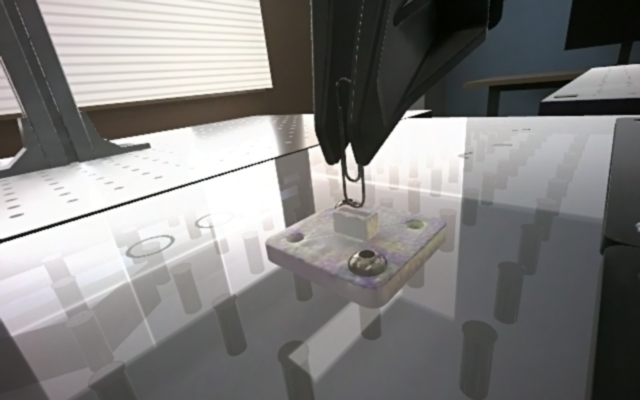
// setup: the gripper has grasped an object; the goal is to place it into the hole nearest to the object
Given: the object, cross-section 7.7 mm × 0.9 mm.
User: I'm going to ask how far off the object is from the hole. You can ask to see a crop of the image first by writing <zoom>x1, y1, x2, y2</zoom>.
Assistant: <zoom>320, 140, 420, 240</zoom>
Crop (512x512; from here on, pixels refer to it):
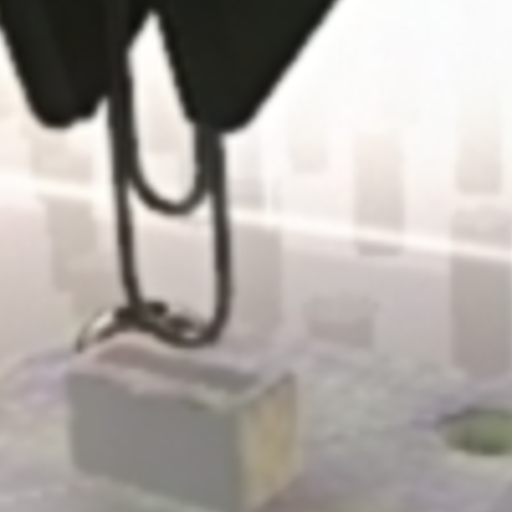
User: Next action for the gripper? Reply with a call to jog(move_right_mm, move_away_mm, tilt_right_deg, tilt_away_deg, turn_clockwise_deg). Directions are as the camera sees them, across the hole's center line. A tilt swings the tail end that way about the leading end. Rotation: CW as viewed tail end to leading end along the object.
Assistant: jog(-0.4, -0.6, 0, 0, -3)
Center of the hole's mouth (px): [175, 367]
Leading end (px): [180, 348]
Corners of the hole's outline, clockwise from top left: [93, 358], [118, 344], [260, 378], [236, 393]
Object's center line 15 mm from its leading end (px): [160, 85]
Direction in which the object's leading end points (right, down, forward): [0.11, 0.93, 0.35]
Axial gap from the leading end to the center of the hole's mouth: 0.9 mm
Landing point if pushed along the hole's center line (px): [181, 363]
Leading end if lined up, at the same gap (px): [173, 353]
